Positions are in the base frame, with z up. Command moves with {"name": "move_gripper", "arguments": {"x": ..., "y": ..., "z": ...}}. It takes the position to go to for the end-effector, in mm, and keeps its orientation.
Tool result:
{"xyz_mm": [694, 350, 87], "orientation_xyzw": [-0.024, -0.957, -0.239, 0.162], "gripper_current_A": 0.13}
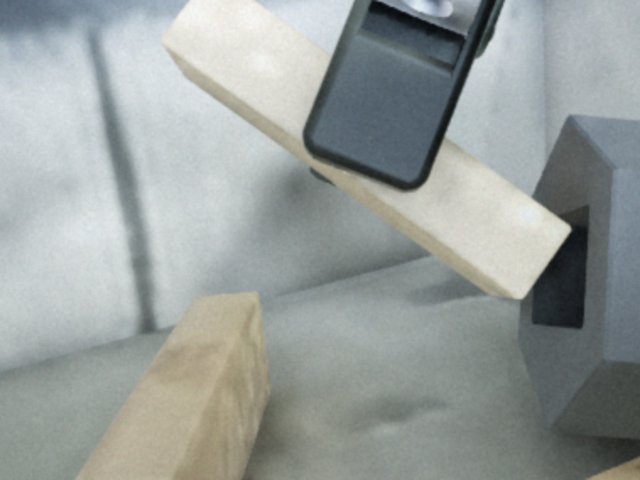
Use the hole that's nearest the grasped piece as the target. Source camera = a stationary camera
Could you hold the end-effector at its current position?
{"name": "move_gripper", "arguments": {"x": 694, "y": 350, "z": 87}}
